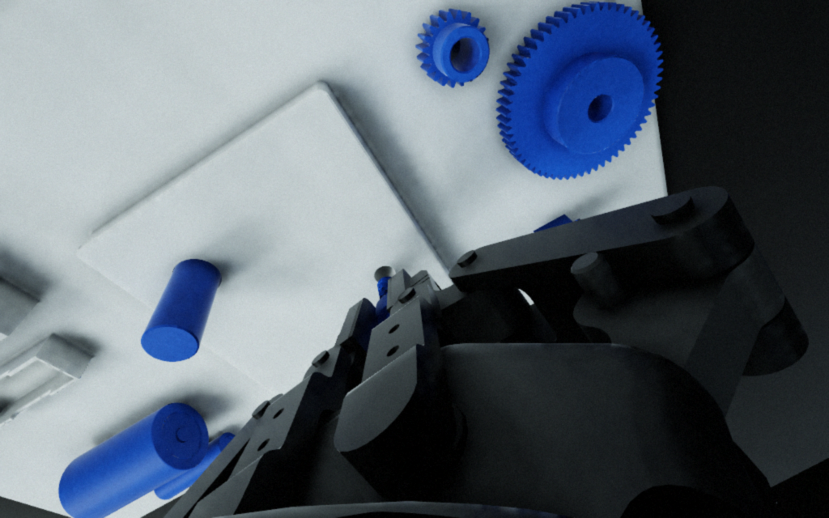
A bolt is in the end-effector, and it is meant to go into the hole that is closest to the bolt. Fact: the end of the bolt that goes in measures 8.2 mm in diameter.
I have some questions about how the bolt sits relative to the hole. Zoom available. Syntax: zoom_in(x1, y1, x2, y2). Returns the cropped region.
zoom_in(350, 240, 450, 340)
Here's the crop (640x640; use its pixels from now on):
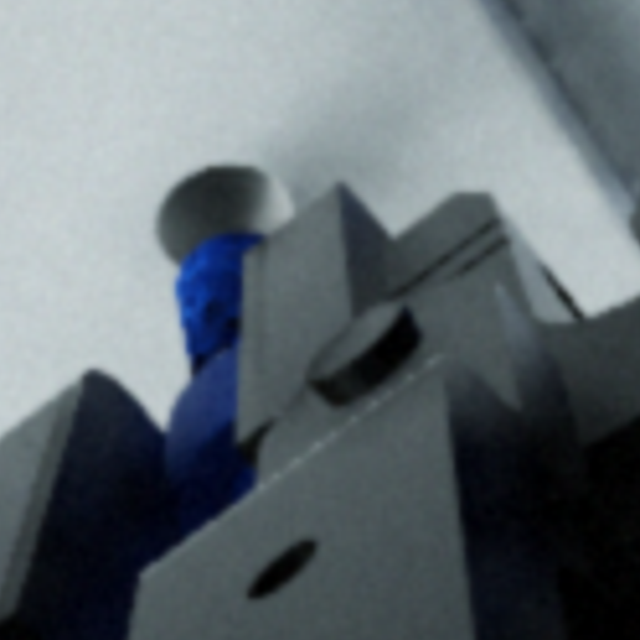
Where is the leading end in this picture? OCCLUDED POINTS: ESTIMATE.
(237, 284)
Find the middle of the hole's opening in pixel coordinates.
(224, 221)
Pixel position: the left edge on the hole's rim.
(158, 238)
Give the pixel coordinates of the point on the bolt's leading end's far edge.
(251, 340)
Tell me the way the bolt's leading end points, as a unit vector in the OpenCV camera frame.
[-0.17, -0.37, 0.91]
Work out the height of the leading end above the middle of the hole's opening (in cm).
0.6 cm
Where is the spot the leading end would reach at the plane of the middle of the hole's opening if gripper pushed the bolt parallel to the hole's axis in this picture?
(222, 227)
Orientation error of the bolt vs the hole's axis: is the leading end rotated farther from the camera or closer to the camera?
Farther
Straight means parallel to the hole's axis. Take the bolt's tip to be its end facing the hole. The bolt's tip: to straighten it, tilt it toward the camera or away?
Toward, by 13°.
